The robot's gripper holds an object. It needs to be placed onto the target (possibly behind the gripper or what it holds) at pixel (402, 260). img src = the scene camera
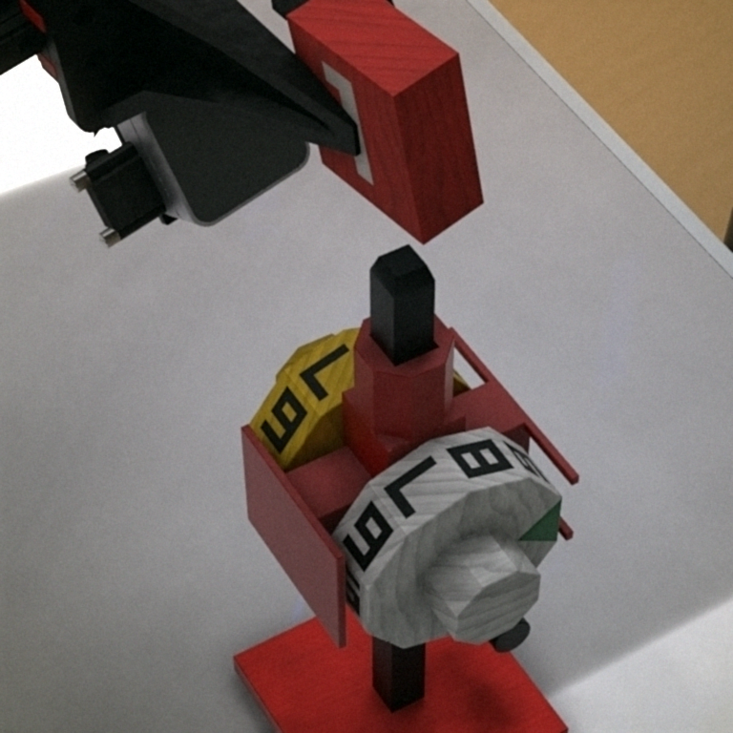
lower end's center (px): (401, 183)
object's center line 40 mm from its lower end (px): (376, 60)
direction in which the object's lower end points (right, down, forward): [0.16, 0.63, 0.76]
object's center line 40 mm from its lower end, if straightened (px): (403, 53)
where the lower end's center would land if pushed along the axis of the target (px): (401, 228)

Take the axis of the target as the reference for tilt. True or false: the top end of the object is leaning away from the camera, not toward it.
False

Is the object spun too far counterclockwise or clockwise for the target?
Counterclockwise

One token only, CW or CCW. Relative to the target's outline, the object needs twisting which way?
CW

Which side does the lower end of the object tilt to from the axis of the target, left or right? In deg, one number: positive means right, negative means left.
9

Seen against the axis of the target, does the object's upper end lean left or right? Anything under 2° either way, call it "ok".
left

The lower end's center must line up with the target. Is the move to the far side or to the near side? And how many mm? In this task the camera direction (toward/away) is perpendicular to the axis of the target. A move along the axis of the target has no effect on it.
near side, 11.4 mm

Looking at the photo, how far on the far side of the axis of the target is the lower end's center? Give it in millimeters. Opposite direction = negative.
11.4
